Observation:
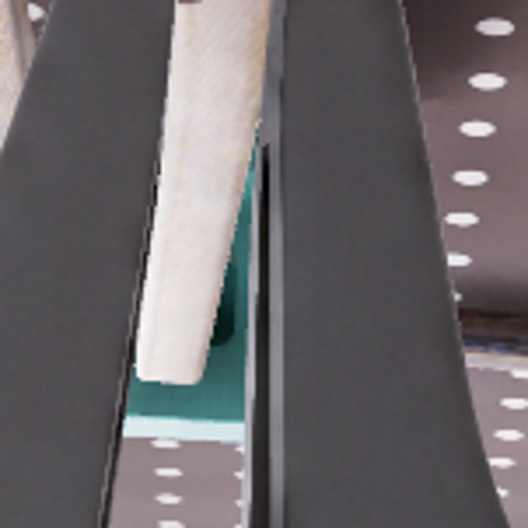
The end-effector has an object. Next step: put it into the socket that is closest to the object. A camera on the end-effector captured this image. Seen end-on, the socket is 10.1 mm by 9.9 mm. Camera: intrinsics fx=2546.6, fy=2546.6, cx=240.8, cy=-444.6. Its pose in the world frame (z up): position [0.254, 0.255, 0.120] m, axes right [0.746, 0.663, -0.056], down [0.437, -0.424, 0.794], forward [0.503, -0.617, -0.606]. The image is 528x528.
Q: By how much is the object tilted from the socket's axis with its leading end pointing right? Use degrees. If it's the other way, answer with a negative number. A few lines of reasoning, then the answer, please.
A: Leading end at (171, 348)
50 mm back along its center line: (186, 228)
If it were straight, that would be at (145, 283)
The difference has a component of 40.1 px right
At about 12.8 px/mm, that's 40.1 / 12.8 = 3.1 mm
Its tail end leans asin(3.1 / 50) = 4° that way, so its leading end points left
Answer: -4
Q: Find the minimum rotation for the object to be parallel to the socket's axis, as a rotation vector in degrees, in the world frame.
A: [4, 3, 3]
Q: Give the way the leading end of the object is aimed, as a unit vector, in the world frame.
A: [0.61, -0.77, -0.16]
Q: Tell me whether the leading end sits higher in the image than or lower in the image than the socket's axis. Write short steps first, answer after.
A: Leading end at (171, 348), socket at (185, 290)
Gap along the axis ≈ 1.5 mm
Pushed straight in, it lands at (171, 350)
Its miss has a component of 59.6 px down in the image
Scale that way ≈ 10.73 px/mm
Offset = 59.6 / 10.73 = 5.6 mm
Answer: Lower
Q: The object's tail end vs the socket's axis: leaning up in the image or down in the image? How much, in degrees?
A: 5 deg up
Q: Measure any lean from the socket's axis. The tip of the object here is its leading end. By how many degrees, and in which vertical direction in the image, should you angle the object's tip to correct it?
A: 5° up
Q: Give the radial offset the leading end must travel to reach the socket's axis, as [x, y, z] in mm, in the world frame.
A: [-0.2, 1.7, -5.4]
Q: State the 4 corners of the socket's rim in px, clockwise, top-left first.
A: (138, 235), (238, 240), (233, 347), (131, 342)
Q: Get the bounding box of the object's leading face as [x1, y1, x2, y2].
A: [134, 311, 207, 386]
